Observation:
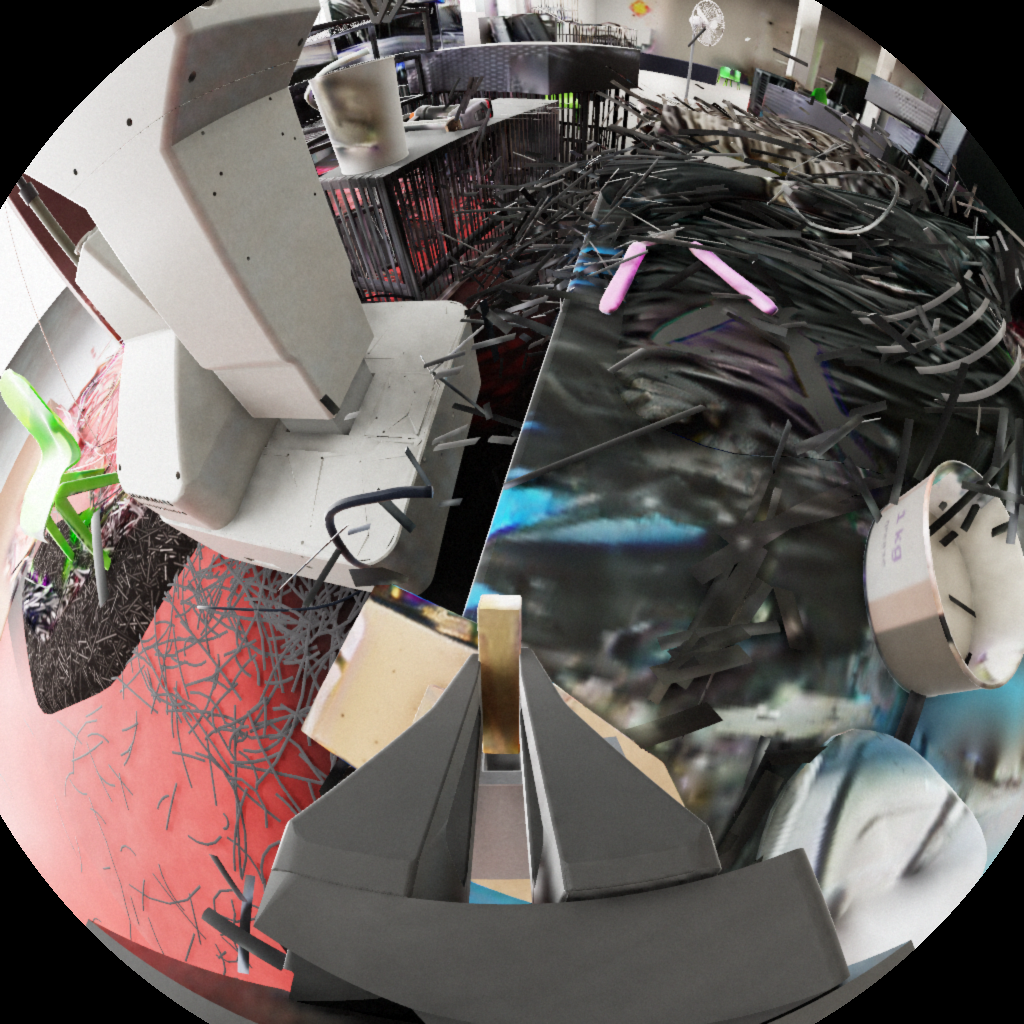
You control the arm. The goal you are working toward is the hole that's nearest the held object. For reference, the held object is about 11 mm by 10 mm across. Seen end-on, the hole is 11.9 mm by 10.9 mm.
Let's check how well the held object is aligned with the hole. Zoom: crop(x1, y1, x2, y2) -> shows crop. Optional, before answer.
crop(420, 630, 600, 810)
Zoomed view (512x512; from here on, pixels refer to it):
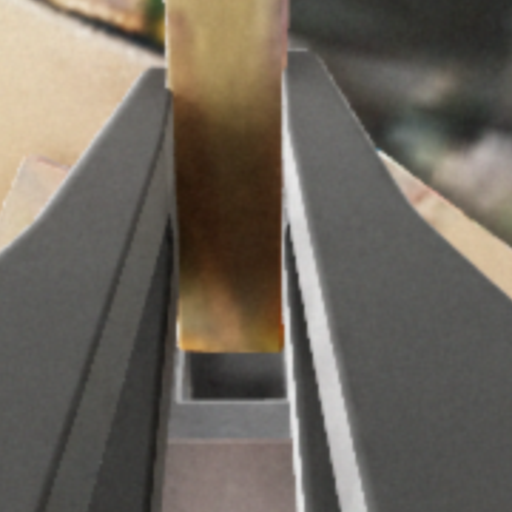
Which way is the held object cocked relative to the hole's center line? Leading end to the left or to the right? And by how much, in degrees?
0 degrees
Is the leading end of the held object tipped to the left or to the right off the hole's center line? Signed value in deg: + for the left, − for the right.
0
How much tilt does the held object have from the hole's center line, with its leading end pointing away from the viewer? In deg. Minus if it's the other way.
6
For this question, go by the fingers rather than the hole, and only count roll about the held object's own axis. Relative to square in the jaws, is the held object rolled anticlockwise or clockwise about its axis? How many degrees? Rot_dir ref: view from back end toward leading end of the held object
2 degrees clockwise
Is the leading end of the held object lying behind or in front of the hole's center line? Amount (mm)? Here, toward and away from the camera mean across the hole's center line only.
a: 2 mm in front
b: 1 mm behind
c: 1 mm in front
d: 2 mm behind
a
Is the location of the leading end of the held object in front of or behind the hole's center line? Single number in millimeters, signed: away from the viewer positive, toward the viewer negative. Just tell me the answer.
-2
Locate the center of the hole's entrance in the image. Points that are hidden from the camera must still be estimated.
x=236, y=371
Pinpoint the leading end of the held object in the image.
x=233, y=324
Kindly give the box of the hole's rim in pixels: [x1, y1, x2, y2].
[180, 343, 291, 400]
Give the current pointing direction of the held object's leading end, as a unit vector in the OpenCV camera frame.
[0.00, 0.99, 0.14]
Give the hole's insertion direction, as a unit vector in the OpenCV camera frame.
[0.01, 1.00, 0.04]
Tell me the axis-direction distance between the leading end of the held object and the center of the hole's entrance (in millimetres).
8
